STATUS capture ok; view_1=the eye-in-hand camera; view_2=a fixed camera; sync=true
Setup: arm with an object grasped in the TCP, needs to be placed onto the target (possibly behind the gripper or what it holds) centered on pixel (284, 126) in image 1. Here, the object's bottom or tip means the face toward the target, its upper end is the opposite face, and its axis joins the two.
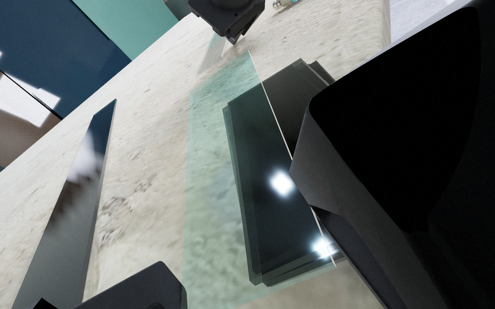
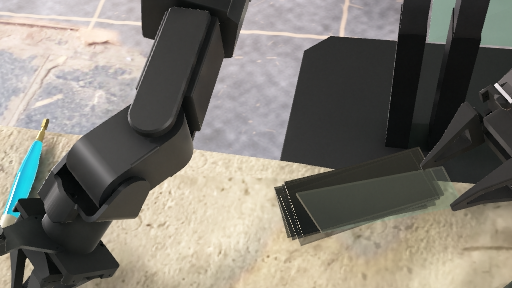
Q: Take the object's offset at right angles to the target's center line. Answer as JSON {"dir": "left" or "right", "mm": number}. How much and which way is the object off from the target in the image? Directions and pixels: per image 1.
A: {"dir": "left", "mm": 25.8}

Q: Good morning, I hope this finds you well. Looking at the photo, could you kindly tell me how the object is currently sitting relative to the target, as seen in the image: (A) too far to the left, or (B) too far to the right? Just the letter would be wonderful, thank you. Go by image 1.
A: A

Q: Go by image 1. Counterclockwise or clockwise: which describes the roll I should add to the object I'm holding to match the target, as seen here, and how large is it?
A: Counterclockwise, 2°.

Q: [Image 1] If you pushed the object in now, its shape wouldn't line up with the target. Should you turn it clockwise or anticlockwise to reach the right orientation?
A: Turn it anticlockwise.

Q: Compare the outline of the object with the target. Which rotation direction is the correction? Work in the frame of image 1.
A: Counterclockwise

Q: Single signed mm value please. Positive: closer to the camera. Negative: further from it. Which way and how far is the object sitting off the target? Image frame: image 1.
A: 2.6

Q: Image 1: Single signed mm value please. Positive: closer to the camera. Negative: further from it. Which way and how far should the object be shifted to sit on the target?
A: -2.6

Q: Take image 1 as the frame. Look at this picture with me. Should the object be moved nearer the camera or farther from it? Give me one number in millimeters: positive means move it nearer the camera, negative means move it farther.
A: -2.6 mm

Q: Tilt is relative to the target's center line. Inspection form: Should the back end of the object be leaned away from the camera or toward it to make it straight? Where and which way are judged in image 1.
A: The back end should be leaned 7° away from the camera.

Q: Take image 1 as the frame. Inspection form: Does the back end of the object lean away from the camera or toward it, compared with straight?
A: The back end leans 7° toward the camera.
